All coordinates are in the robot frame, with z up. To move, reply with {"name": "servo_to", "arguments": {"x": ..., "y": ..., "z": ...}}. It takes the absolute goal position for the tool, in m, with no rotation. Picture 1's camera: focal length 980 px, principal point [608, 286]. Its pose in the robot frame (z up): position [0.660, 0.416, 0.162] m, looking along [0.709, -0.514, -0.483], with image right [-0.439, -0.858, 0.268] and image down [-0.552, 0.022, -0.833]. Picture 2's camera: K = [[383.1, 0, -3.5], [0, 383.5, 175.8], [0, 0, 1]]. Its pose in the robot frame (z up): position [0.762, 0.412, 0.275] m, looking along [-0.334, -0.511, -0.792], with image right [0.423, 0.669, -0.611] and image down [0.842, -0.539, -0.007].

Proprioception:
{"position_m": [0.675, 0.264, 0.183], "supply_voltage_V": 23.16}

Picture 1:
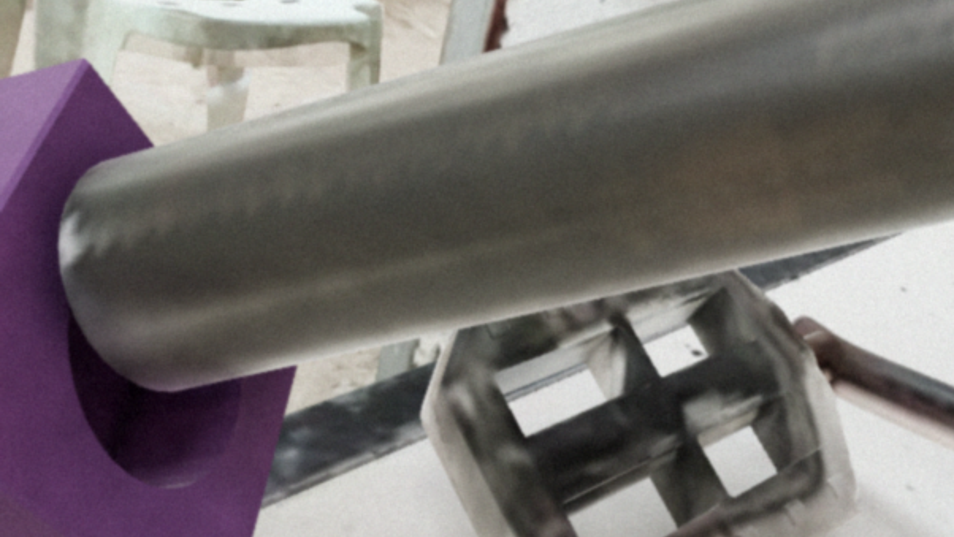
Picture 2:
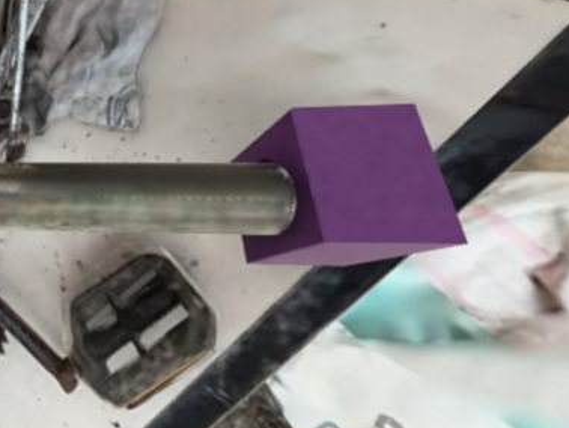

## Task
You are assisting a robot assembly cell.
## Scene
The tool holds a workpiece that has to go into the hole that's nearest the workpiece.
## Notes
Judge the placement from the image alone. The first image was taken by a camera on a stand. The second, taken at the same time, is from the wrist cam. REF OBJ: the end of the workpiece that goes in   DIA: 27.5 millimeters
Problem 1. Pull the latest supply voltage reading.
23.16 V
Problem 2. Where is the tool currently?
[0.675, 0.264, 0.183]
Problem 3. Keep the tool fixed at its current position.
{"name": "servo_to", "arguments": {"x": 0.675, "y": 0.264, "z": 0.183}}
